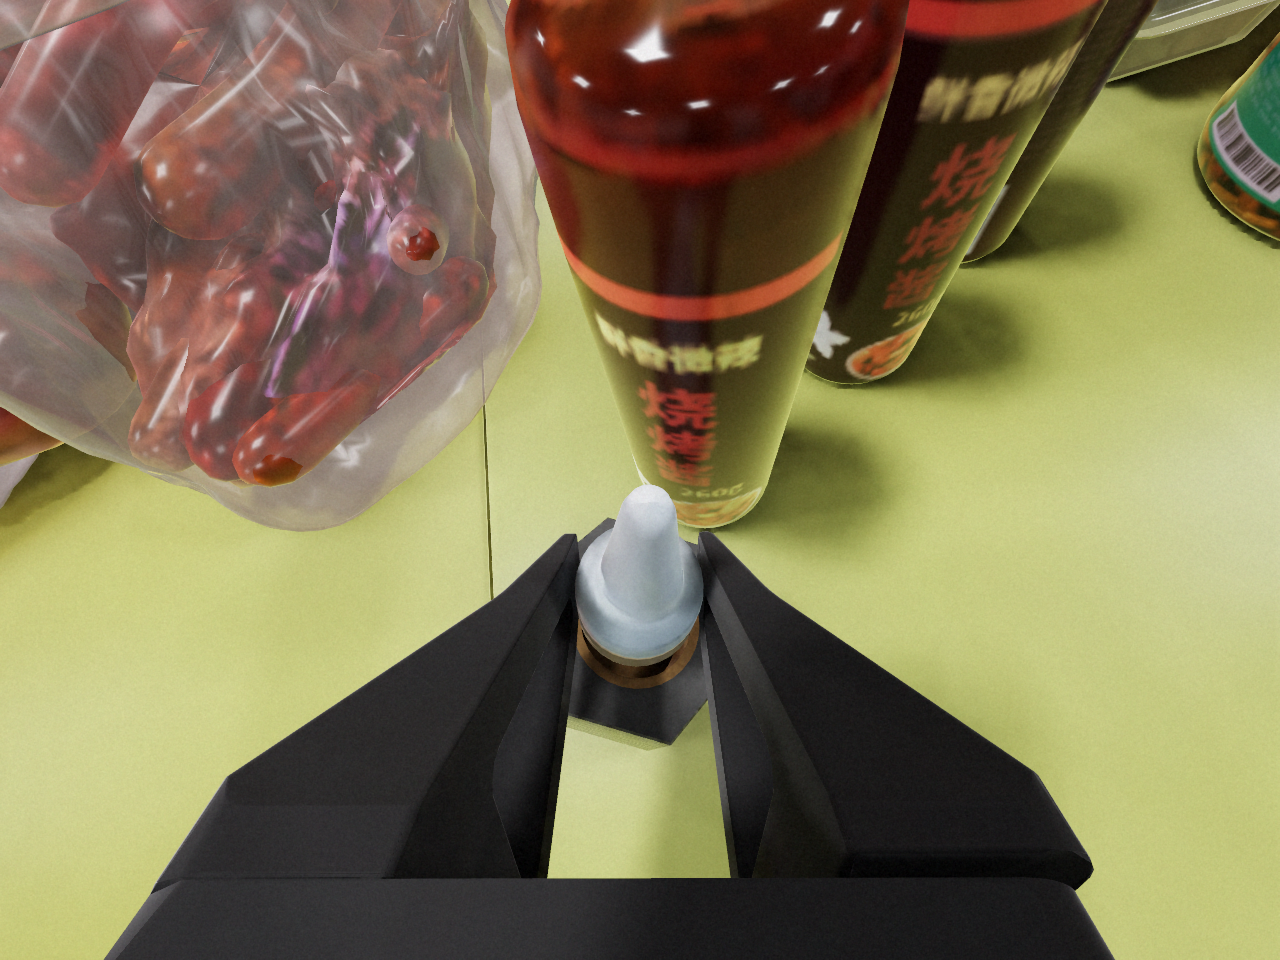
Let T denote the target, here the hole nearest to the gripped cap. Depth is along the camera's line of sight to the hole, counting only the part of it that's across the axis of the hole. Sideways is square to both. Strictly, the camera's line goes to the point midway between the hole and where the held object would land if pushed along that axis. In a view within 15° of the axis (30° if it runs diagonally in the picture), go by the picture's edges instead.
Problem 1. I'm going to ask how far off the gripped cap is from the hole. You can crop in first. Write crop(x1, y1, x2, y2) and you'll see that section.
crop(500, 450, 840, 790)
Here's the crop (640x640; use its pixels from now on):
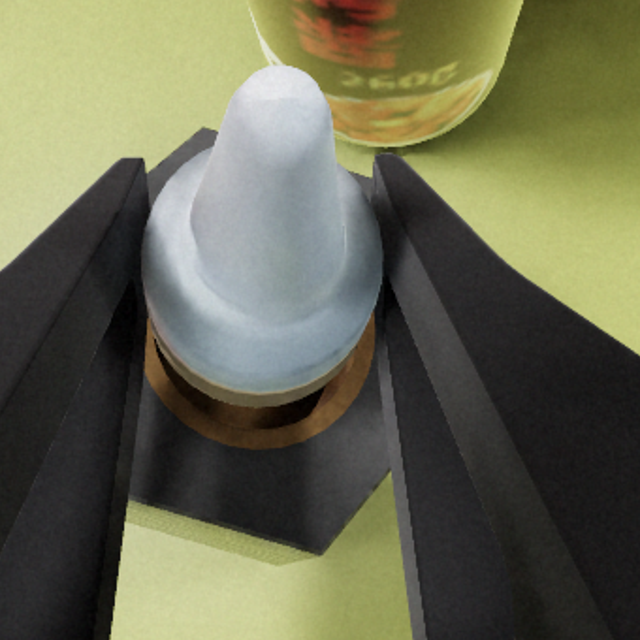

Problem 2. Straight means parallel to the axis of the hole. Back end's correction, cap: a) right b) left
a

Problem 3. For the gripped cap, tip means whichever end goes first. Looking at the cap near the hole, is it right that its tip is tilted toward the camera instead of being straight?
No

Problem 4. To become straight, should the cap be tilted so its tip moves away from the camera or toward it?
It should be tilted so its tip moves toward the camera.

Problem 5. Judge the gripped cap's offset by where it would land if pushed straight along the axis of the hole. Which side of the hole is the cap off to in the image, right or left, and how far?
Left, 2 mm

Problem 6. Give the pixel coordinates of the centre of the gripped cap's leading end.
[257, 293]

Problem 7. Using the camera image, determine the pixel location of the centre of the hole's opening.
[256, 318]

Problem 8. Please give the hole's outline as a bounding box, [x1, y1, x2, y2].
[152, 219, 357, 428]

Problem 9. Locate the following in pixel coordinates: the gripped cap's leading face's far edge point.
[311, 203]

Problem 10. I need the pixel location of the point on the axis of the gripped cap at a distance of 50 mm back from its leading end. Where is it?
[279, 146]

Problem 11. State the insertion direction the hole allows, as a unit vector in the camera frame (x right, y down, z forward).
[-0.17, 0.50, 0.85]

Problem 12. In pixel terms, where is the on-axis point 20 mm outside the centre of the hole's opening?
[285, 274]

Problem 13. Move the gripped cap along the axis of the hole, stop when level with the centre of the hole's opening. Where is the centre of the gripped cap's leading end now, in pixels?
[244, 315]

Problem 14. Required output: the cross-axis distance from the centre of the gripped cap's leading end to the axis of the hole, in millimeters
2 mm
